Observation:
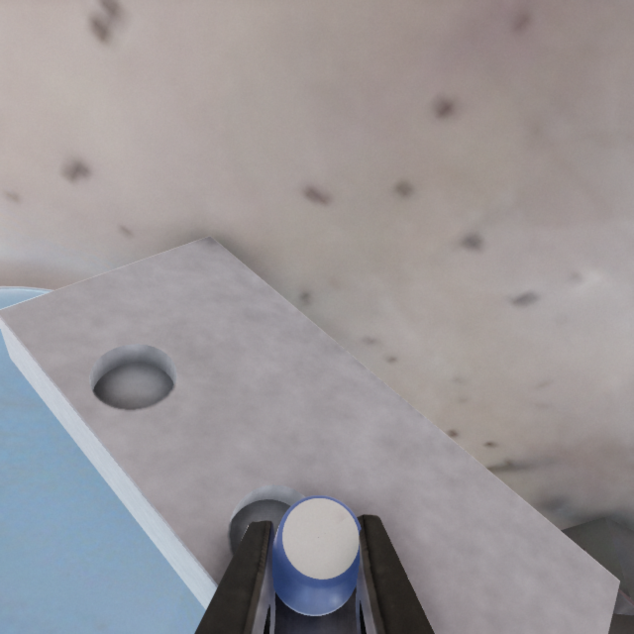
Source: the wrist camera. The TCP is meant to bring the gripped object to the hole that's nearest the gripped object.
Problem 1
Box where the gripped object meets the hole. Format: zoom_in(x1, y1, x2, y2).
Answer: zoom_in(190, 374, 450, 634)
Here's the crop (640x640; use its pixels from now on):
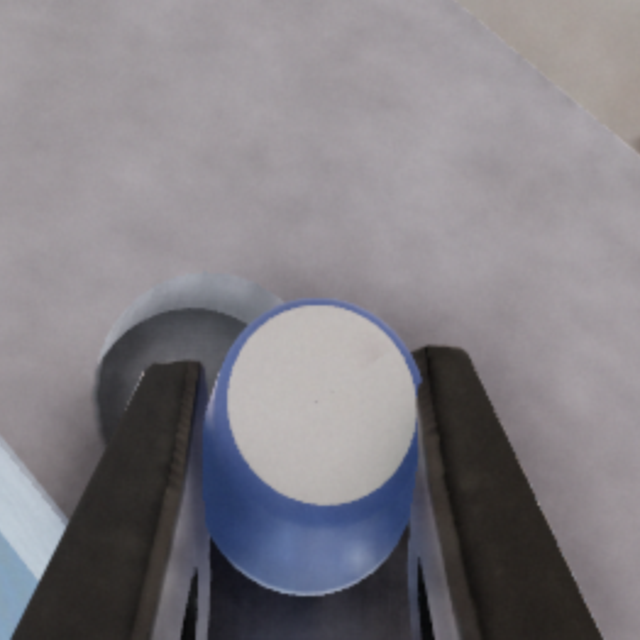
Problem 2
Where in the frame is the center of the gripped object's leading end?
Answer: (305, 465)
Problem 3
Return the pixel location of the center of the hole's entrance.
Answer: (213, 388)
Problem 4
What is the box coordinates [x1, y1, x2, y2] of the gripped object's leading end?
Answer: [193, 351, 415, 597]
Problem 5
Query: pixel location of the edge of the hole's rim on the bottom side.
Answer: (205, 523)
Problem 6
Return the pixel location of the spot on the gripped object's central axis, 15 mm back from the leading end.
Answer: (321, 401)
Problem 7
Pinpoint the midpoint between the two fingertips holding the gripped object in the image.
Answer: (307, 394)
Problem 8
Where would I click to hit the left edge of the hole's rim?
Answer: (94, 376)
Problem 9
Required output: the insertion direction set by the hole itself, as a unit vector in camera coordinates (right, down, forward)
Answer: [-0.26, 0.69, 0.67]
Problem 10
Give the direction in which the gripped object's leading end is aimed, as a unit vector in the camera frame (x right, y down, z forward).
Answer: [-0.09, 0.72, 0.69]
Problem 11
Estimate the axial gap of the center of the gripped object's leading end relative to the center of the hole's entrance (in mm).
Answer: 9.2 mm
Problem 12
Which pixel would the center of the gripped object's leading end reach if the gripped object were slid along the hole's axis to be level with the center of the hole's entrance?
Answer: (279, 495)
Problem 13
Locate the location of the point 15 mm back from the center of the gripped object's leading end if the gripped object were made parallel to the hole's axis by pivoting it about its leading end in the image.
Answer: (354, 406)
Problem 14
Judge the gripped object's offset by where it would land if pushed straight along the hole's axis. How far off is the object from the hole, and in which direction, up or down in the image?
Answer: 9.0 mm down
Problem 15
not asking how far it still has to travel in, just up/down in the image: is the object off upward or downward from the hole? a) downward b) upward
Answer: a
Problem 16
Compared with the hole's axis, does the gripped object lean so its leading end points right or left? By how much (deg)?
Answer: Right, 10 degrees
